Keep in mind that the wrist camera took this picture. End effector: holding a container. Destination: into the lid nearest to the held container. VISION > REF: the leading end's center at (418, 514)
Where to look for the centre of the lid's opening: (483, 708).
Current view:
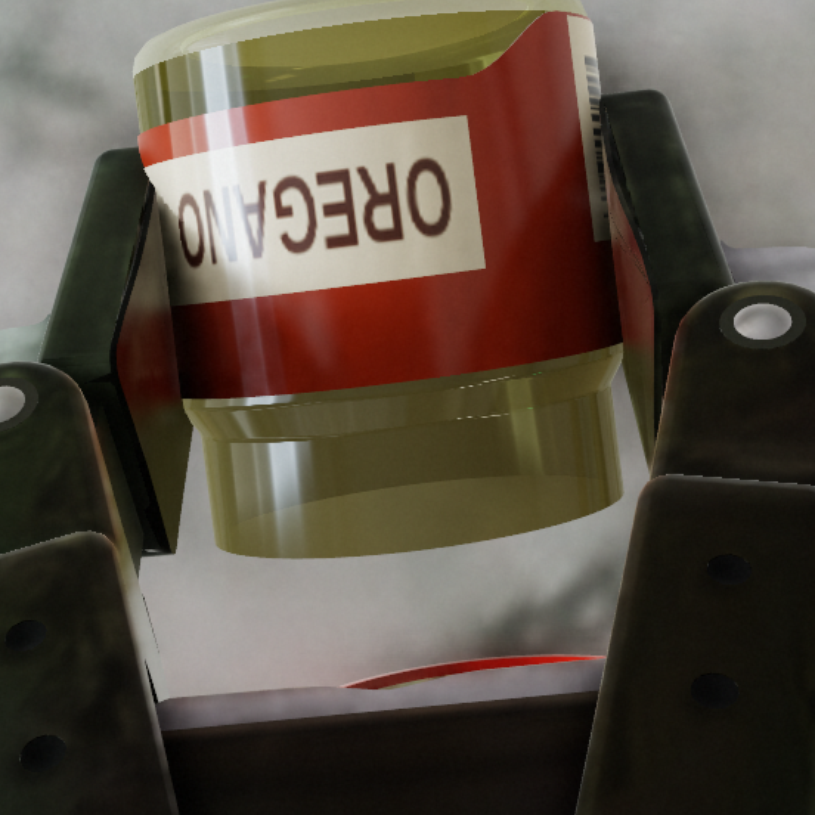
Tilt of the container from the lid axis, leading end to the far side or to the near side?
Far side

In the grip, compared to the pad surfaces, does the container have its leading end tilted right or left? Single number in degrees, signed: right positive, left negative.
1

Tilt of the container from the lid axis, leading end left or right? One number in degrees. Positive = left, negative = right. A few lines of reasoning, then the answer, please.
Leading end at (418, 514)
30 mm back along its center line: (379, 210)
If it were straight, that would be at (384, 209)
The difference has a component of 5.1 px left
At about 10.24 px/mm, that's 5.1 / 10.24 = 0.5 mm
Its rear end leans asin(0.5 / 30) = 1° that way, so its leading end points right
Answer: -1

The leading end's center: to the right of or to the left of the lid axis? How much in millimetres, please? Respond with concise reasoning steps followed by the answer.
Leading end at (418, 514), lid at (483, 708)
Gap along the axis ≈ 19.6 mm
Pushed straight in, it lands at (441, 712)
Its miss has a component of 42.7 px left
Scale that way ≈ 10.2 px/mm
Offset = 42.7 / 10.2 = 4.2 mm
Answer: 4.2 mm left

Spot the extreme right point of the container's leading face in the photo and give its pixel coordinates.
(622, 488)

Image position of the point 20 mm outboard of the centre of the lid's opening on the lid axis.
(461, 505)
